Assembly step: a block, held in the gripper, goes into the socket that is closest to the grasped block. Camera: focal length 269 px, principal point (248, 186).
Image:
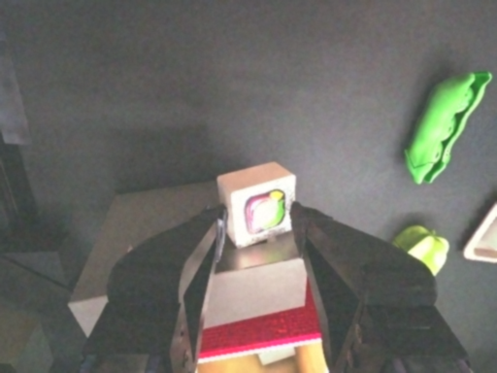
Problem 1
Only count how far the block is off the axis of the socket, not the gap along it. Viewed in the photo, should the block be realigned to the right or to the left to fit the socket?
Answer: Left
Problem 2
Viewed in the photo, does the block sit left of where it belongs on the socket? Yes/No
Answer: No
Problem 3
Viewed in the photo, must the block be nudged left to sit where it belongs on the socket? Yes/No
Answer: Yes
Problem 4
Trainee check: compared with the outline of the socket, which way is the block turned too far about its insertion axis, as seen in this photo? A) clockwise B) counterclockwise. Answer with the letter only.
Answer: B
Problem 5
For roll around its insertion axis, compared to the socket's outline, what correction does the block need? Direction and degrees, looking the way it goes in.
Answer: Clockwise 14°
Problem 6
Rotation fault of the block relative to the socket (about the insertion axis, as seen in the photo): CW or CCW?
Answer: CCW
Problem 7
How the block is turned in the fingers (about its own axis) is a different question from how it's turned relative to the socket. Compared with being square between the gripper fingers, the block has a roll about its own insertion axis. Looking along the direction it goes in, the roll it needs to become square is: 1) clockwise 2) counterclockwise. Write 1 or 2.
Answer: 1
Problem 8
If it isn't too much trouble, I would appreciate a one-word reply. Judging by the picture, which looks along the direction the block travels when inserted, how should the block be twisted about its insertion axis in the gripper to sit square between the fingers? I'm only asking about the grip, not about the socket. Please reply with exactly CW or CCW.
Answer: CW
